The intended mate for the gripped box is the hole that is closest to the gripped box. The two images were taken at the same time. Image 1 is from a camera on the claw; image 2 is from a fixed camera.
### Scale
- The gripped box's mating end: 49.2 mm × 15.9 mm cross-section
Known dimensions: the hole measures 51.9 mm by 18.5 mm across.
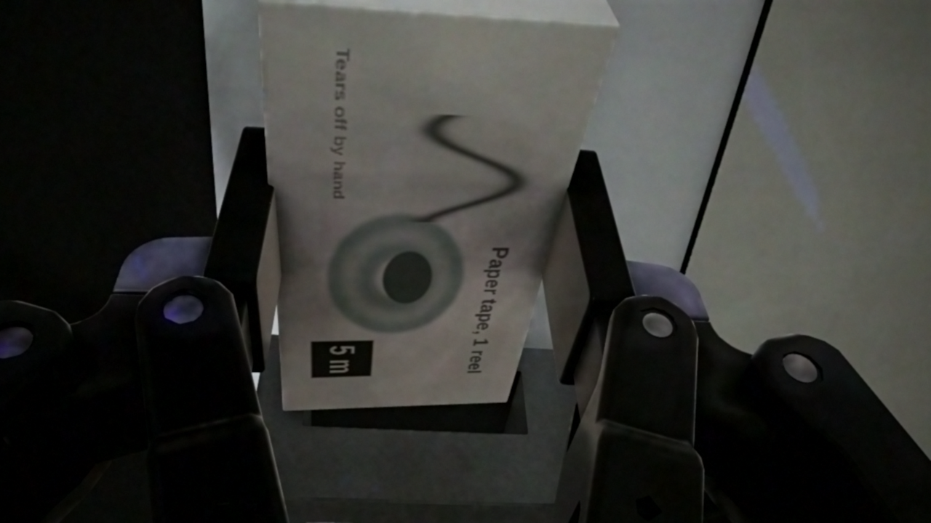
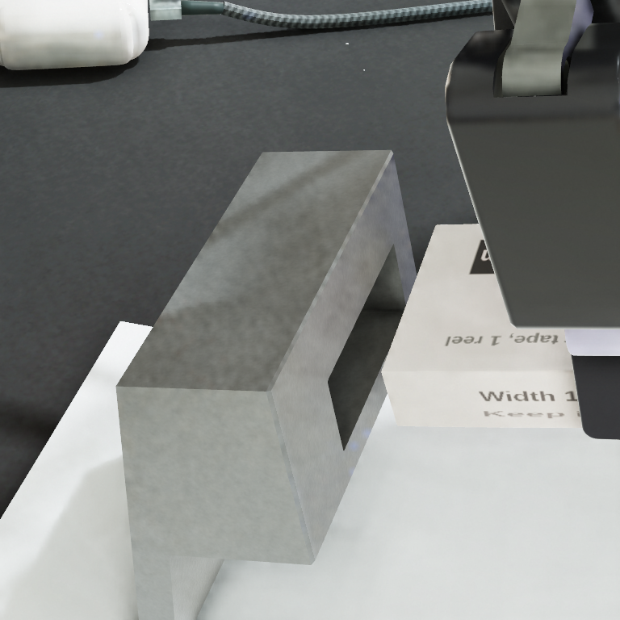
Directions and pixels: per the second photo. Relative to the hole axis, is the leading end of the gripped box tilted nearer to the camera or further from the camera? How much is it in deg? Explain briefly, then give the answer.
Leading end at [416, 322]
10 mm back along its center line: [460, 322]
If it were straight, that would be at [460, 323]
The difference has a component of 0.2 px nearer to the camera
At about 1.27 px/mm, that's 0.2 / 1.27 = 0.2 mm
Its back end leans asin(0.2 / 10) = 1° that way, so its leading end points further from the camera
=> 1 degree further
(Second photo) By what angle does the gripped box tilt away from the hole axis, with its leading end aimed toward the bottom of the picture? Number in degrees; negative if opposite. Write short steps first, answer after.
Leading end at [416, 322]
10 mm back along its center line: [460, 322]
If it were straight, that would be at [460, 323]
The difference has a component of 0.9 px toward the top of the picture
At about 4.62 px/mm, that's 0.9 / 4.62 = 0.2 mm
Its back end leans asin(0.2 / 10) = 1° that way, so its leading end points toward the bottom of the picture
=> 1
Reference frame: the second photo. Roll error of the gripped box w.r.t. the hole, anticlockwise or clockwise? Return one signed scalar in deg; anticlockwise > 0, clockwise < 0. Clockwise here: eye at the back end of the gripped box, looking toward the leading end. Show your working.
Across its leading end, its midline runs from [408, 294] to [423, 349]
Matched to the hole, that would run from [409, 292] to [422, 351]
So it's rolled about 6° anticlockwise
=> 6
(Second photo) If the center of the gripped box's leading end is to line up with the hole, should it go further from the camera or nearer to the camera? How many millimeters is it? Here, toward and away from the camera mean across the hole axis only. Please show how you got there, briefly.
The second photo: leading end at [416, 322], hole at [369, 343]
The first photo: leading end at [395, 377], hole at [417, 397]
Let g be the gap along the axis, d the offset away from the second photo's camera, and s the offset downward in the second photo
s ≈ -4.8 mm
In the second photo it looks 10.1 mm out along the axis: 0.95 g + 0.32 d = 10.1
In the first photo it looks -5.5 mm across the axis (right is positive): -0.87 d + 0.49 s = -5.5
Solving: g = 9.4 mm, d = 3.6 mm
=> 3.6 mm nearer
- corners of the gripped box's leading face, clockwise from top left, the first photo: [284, 352], [496, 347], [507, 403], [283, 412]
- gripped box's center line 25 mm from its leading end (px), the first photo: [404, 305]
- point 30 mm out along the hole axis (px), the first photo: [430, 312]
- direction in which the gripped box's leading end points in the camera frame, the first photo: [-0.14, 0.70, 0.70]
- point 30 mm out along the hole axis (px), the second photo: [503, 346]
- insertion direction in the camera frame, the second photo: [-0.93, -0.02, 0.35]
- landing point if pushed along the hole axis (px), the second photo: [375, 321]
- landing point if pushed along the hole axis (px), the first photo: [393, 402]
